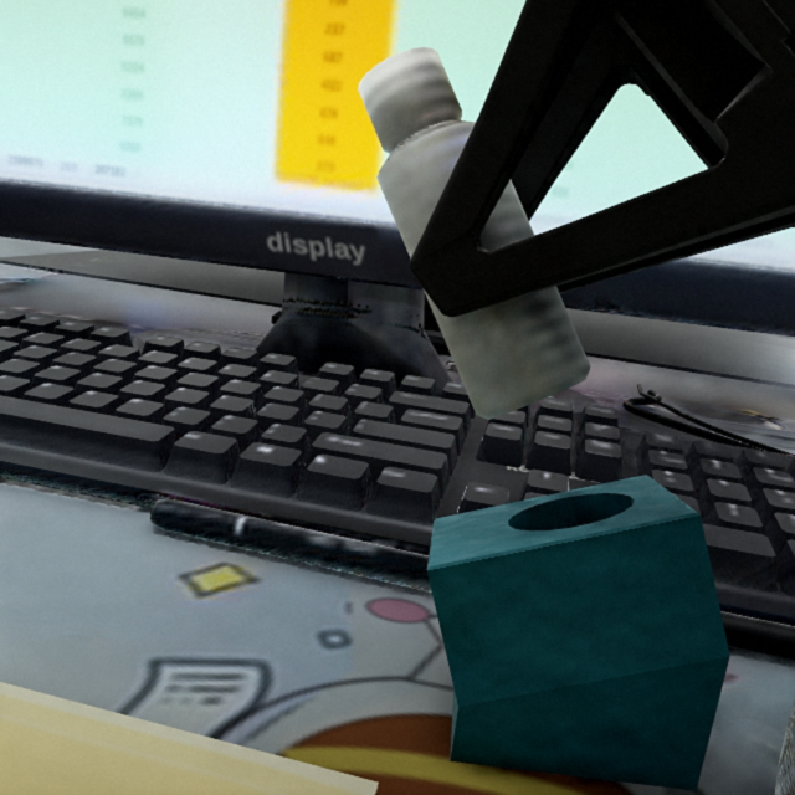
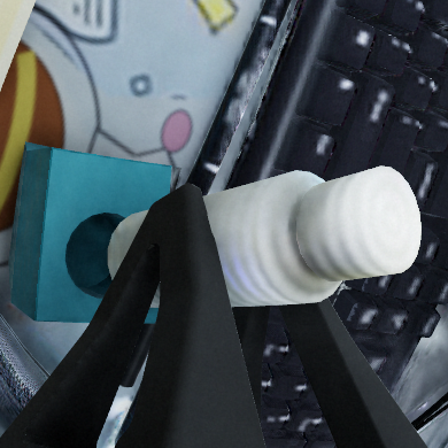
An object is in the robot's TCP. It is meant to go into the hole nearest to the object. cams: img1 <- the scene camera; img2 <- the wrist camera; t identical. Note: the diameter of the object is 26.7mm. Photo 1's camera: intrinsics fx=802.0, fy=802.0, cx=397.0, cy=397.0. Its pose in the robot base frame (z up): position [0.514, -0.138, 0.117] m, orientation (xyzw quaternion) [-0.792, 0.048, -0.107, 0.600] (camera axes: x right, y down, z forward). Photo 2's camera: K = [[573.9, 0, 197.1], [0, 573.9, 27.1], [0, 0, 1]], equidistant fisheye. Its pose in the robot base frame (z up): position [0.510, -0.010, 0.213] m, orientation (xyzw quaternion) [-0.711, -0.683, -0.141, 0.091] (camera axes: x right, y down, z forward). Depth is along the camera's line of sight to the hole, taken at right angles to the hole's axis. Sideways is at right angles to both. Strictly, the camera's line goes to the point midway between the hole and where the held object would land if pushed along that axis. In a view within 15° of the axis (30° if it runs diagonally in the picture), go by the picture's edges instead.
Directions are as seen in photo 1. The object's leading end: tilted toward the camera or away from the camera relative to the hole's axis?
Toward
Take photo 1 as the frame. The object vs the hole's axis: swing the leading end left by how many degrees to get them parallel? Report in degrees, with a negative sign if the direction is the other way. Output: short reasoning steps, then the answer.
Leading end at [536, 399]
50 mm back along its center line: [448, 191]
If it were straight, that would be at [486, 174]
The difference has a component of 41.8 px left
At about 4.62 px/mm, that's 41.8 / 4.62 = 9.0 mm
Its rear end leans asin(9.0 / 50) = 10° that way, so its leading end points right
=> +10
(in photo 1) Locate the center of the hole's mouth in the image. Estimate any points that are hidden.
[569, 511]
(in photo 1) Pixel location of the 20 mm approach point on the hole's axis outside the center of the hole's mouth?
[550, 423]
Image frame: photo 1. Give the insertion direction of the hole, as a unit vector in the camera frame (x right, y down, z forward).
[0.22, 0.97, 0.06]
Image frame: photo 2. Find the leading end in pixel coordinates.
[147, 259]
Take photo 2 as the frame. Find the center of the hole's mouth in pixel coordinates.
[107, 256]
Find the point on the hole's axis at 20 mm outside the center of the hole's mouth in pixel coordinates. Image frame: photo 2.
[135, 263]
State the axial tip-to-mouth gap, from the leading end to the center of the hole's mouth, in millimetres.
25.7
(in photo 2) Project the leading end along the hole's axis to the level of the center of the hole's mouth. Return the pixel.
[109, 250]
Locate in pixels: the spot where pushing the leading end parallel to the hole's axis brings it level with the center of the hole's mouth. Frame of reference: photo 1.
[560, 512]
